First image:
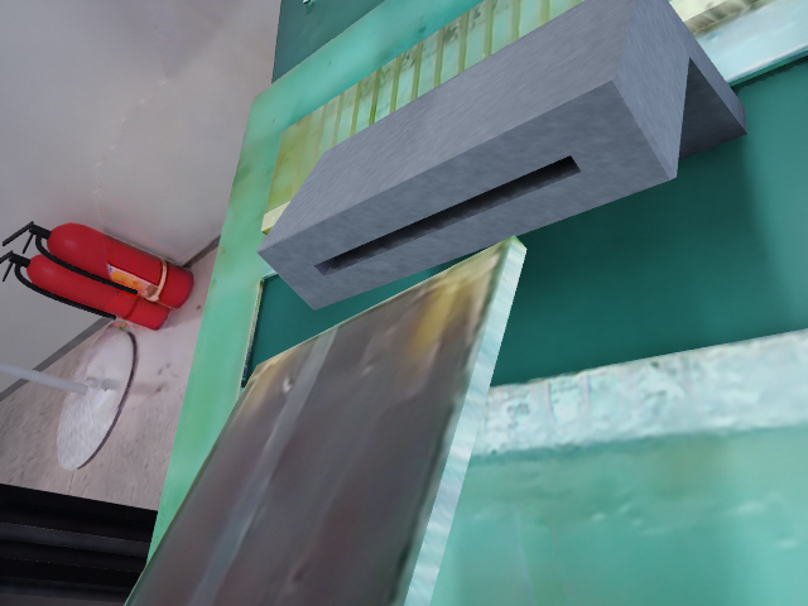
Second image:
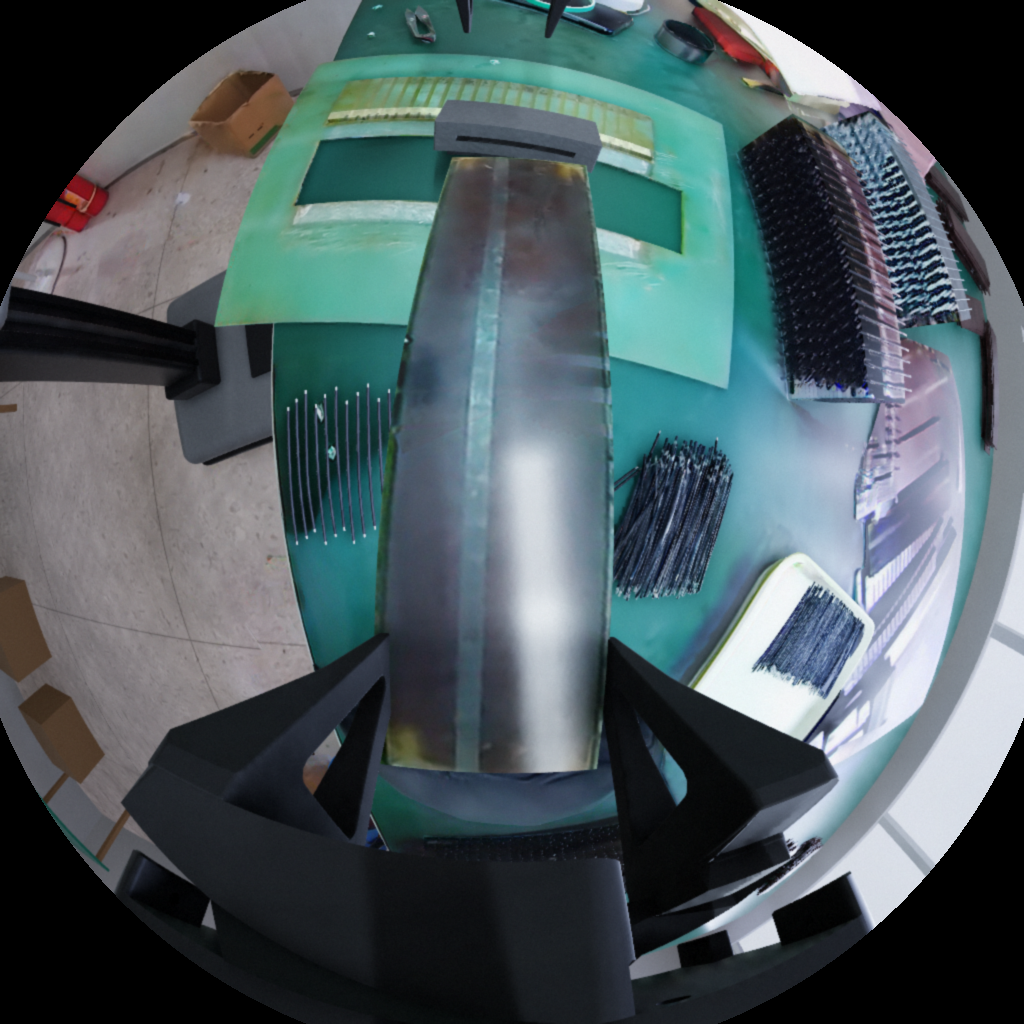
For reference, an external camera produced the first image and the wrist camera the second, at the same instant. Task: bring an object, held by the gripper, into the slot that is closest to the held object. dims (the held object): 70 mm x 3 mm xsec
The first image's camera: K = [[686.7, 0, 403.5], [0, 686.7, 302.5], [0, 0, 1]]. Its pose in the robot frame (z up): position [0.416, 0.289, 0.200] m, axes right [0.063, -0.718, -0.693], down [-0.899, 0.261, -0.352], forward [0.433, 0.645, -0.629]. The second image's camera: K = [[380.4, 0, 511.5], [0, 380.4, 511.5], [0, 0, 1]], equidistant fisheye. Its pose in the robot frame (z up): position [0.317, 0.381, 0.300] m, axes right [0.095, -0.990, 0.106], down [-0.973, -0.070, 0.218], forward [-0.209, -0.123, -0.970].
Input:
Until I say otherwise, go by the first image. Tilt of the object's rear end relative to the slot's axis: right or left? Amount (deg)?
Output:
Right, 1°
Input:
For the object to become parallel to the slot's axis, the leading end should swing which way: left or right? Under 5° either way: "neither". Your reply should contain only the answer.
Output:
neither
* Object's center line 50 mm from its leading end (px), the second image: (515, 209)
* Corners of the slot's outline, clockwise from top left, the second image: (455, 135), (575, 153), (573, 157), (455, 140)
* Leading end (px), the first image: (367, 316)
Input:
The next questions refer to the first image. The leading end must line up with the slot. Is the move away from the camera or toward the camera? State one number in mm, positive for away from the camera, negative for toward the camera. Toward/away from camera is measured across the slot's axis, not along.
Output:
4.8
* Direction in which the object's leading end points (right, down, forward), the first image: [0.30, -0.72, 0.63]
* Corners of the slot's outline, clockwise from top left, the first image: (313, 265), (570, 155), (581, 171), (324, 276)
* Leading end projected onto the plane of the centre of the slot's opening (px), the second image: (521, 138)
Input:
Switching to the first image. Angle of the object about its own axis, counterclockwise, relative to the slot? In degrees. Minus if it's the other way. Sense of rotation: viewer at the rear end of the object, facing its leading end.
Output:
6
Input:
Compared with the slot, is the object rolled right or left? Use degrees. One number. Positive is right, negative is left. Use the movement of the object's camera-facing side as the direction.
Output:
-6
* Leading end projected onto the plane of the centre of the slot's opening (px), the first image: (422, 204)
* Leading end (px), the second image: (519, 160)
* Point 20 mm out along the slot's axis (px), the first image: (397, 290)
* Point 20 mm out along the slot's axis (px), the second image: (514, 157)
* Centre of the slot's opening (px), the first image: (427, 225)
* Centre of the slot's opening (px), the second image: (515, 144)
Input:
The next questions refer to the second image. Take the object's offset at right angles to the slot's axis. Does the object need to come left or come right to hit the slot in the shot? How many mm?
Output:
Left, 2.8 mm
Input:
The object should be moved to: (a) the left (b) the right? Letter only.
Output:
a
